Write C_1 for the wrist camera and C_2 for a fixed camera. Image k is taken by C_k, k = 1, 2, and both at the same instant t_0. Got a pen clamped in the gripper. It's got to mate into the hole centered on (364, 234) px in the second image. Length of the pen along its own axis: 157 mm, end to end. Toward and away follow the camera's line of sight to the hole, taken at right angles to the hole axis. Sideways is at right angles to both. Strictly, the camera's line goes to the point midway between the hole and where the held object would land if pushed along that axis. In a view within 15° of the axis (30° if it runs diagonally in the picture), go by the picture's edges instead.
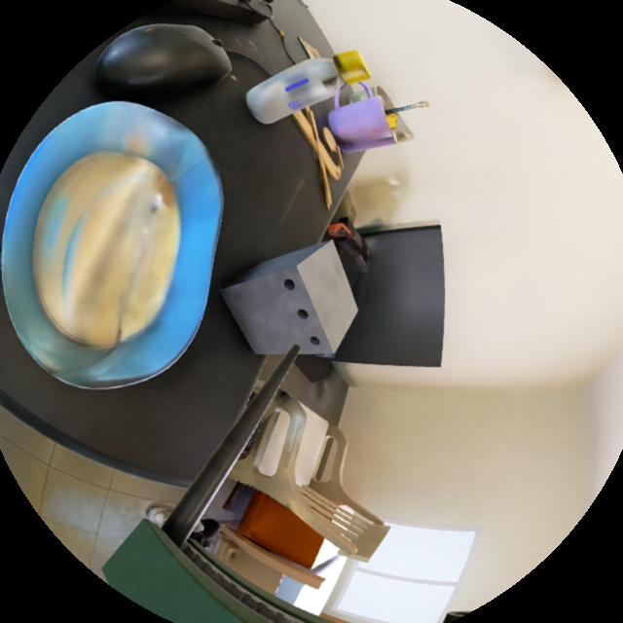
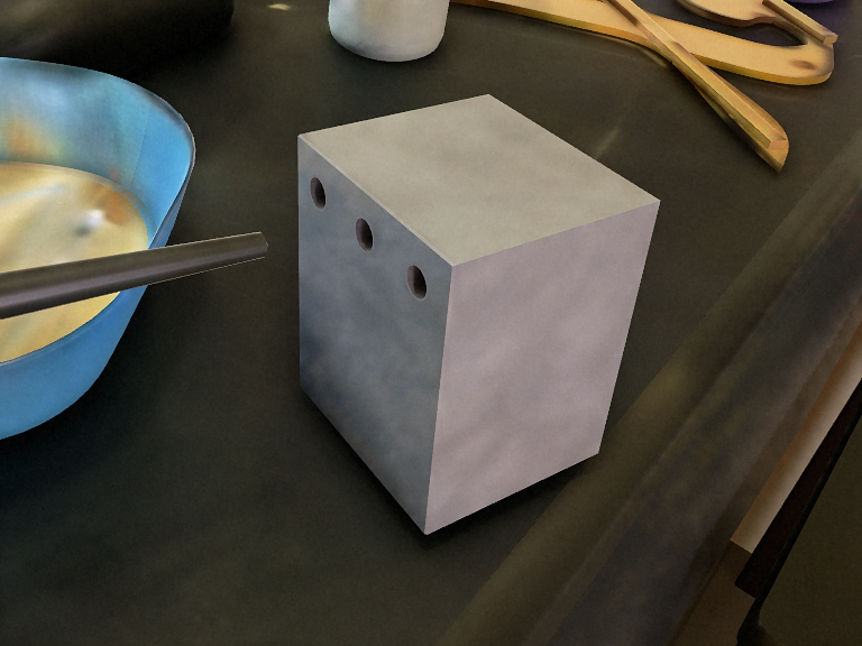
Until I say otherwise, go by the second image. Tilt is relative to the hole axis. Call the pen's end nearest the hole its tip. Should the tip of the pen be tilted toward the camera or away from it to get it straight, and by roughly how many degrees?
Toward the camera, 3°

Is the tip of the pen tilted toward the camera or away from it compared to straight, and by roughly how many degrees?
Away from the camera, 3°

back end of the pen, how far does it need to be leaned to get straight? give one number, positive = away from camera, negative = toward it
+3°

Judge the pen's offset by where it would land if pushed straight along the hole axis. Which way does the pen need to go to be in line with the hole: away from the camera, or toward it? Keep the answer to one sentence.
It needs to go away from the camera.

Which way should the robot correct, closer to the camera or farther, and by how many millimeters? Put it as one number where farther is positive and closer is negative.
+7 mm

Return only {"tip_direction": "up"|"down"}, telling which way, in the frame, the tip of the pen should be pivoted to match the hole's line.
{"tip_direction": "up"}

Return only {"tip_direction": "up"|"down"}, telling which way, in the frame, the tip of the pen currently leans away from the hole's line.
{"tip_direction": "down"}

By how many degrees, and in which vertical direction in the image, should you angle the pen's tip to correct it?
4° up

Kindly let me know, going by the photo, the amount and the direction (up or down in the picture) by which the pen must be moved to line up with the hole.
Down, 3 mm
